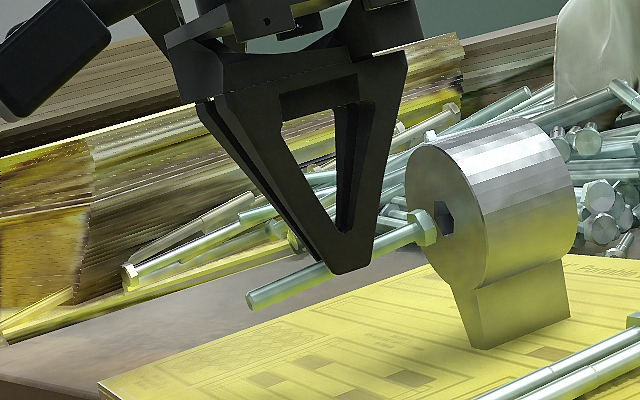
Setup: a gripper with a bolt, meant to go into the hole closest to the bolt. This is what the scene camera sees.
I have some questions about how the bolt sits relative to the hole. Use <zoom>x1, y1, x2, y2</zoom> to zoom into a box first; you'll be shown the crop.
<zoom>280, 120, 480, 320</zoom>
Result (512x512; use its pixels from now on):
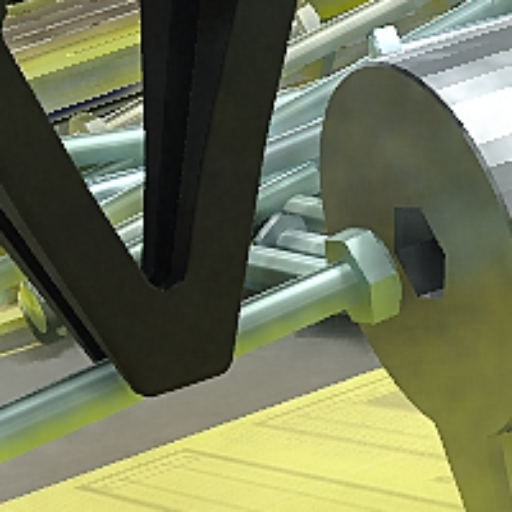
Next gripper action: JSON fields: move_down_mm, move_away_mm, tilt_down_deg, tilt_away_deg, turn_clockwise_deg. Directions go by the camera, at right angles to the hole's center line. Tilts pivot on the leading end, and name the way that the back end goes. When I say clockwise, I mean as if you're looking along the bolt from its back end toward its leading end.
{"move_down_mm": -0.2, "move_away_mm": -0.6, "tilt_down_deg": -4, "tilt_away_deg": -4, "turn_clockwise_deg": 0}
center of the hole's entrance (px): (419, 253)
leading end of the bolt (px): (379, 268)
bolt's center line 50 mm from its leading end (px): (79, 398)
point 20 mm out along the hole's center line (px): (302, 293)
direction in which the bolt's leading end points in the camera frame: [0.88, -0.37, 0.30]
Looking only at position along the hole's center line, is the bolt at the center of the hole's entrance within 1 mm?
no
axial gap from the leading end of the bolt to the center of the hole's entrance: 6.6 mm
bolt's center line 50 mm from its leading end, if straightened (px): (77, 372)
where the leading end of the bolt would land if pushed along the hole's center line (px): (417, 254)
